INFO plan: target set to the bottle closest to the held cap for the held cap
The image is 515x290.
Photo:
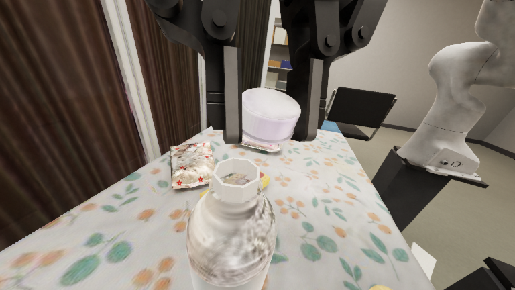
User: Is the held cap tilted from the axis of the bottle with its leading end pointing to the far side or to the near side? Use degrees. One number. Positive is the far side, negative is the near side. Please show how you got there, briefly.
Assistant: If it were straight, the held cap would be seen about 70° from end-on
It's seen about 55° from end-on
Its rear end leans 70 - 55 = 15° to the near side, so its leading end points to the far side
Final answer: 15
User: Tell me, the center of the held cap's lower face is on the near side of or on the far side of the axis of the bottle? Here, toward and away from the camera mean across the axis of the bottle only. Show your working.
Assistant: Leading end at [264, 124], bottle at [237, 170]
Gap along the axis ≈ 23.2 mm
Pushed straight on, it lands at [259, 160]
Its miss has a component of 12.4 px to the far side
Scale that way ≈ 1.04 px/mm
Offset = 12.4 / 1.04 = 11.9 mm
Final answer: Far side
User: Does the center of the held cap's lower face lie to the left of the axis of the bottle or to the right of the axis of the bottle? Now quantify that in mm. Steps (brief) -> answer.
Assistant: Leading end at [264, 124], bottle at [237, 170]
Gap along the axis ≈ 23.2 mm
Pushed straight on, it lands at [259, 160]
Its miss has a component of 20.7 px right
Scale that way ≈ 1.75 px/mm
Offset = 20.7 / 1.75 = 11.8 mm
Final answer: 11.8 mm right
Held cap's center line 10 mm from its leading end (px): [269, 108]
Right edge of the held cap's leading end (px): [292, 129]
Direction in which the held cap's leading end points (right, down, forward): [-0.18, 0.71, 0.68]
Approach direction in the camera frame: [-0.12, 0.87, 0.47]
